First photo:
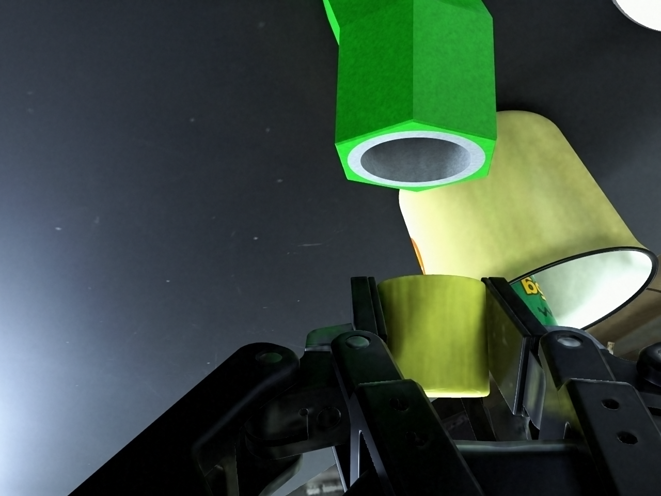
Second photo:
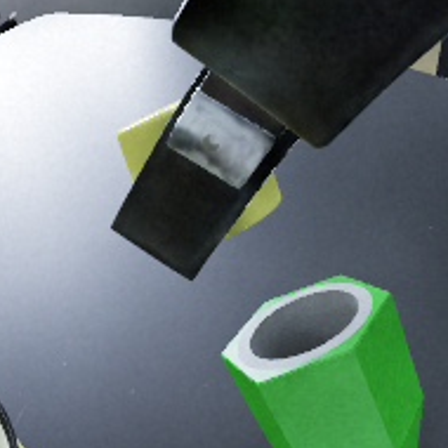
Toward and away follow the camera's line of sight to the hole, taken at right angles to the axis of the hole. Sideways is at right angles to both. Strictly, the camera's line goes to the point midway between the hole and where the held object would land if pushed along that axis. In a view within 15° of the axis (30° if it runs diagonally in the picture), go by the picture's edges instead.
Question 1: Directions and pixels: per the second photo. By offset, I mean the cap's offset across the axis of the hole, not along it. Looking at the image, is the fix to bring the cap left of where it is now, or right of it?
The fix is to bring it right.

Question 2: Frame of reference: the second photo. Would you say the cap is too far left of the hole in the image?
Yes

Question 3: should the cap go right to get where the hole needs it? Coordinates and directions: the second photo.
yes

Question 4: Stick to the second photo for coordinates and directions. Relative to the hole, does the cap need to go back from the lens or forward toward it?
Back from the lens, 2.1 mm.

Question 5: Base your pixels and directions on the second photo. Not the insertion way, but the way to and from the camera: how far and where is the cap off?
2.1 mm too close to the camera
